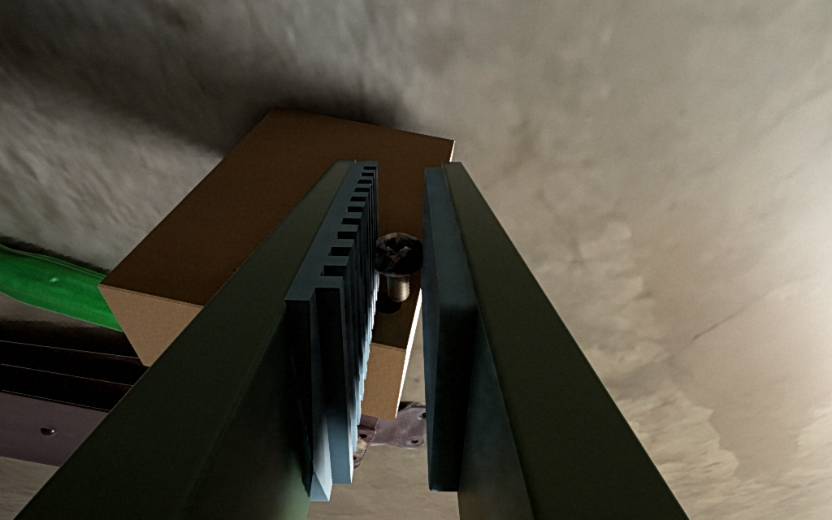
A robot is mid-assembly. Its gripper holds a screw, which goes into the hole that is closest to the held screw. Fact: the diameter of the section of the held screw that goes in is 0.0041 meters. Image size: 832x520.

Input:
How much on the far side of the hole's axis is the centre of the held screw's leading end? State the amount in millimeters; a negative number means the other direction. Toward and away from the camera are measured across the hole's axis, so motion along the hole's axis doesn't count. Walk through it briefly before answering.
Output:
Leading end at (398, 294), hole at (387, 302)
Gap along the axis ≈ 1.8 mm
Pushed straight in, it lands at (397, 300)
Its miss has a component of 3.1 px further from the camera
Scale that way ≈ 3.85 px/mm
Offset = 3.1 / 3.85 = 0.8 mm
So: +0.8
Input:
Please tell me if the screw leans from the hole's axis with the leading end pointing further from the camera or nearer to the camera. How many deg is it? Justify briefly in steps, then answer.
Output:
If it were straight, the screw would be seen about 42° from end-on
It's seen about 40° from end-on
Its tail end leans 42 - 40 = 2° nearer to the camera, so its leading end points further from the camera
So: 2 deg further
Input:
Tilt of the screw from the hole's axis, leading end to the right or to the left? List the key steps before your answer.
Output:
Leading end at (398, 294)
10 mm back along its center line: (397, 258)
If it were straight, that would be at (403, 257)
The difference has a component of 5.8 px to the left
At about 5.56 px/mm, that's 5.8 / 5.56 = 1.0 mm
Its tail end leans asin(1.0 / 10) = 6° that way, so its leading end points to the right
So: right
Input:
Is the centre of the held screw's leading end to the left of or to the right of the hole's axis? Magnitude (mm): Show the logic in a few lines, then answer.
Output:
Leading end at (398, 294), hole at (387, 302)
Gap along the axis ≈ 1.8 mm
Pushed straight in, it lands at (397, 300)
Its miss has a component of 10.0 px to the right
Scale that way ≈ 5.05 px/mm
Offset = 10.0 / 5.05 = 2.0 mm
So: 2.0 mm right
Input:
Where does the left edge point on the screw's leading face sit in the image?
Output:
(387, 293)
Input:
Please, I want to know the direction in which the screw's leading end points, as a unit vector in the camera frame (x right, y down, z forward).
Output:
[-0.01, 0.70, 0.71]
